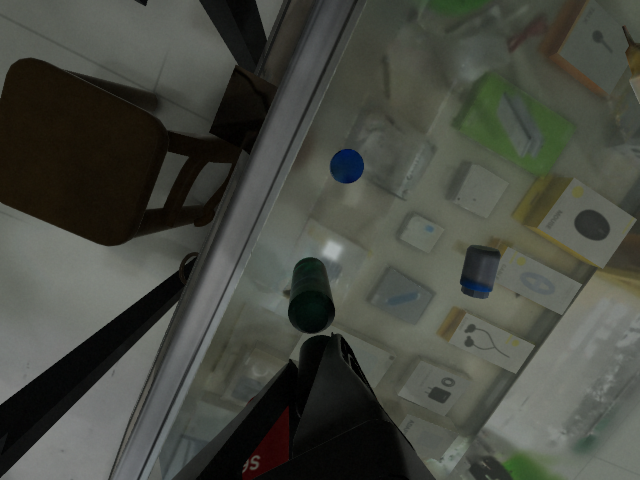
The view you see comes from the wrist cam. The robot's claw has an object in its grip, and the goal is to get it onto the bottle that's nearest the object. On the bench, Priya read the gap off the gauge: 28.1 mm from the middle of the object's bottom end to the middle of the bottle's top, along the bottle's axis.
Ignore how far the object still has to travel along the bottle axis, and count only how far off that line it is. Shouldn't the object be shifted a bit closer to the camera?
Yes
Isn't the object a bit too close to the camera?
No
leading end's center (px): (321, 353)
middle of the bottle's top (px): (312, 318)
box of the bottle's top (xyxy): [294, 302, 329, 333]
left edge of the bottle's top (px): (294, 319)
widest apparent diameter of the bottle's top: 35 px
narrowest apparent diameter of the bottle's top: 32 px
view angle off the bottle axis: 29°
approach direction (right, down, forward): [-0.05, -0.22, 0.97]
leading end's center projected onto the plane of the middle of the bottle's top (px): (318, 323)
